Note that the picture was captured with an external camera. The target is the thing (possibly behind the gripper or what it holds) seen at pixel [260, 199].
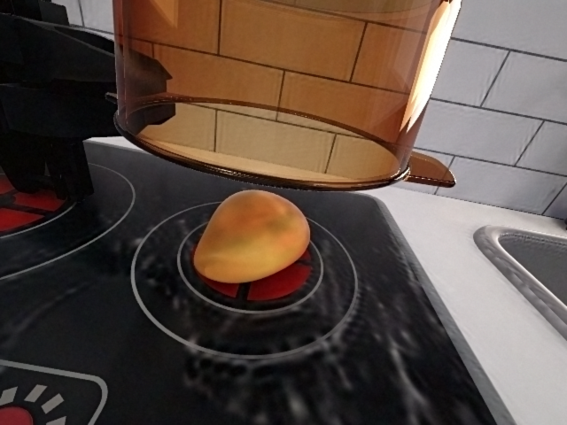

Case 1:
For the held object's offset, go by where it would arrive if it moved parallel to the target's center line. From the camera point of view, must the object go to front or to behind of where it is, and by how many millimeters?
To behind, 2 mm
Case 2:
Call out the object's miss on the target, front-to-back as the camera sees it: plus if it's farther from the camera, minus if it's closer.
-2 mm
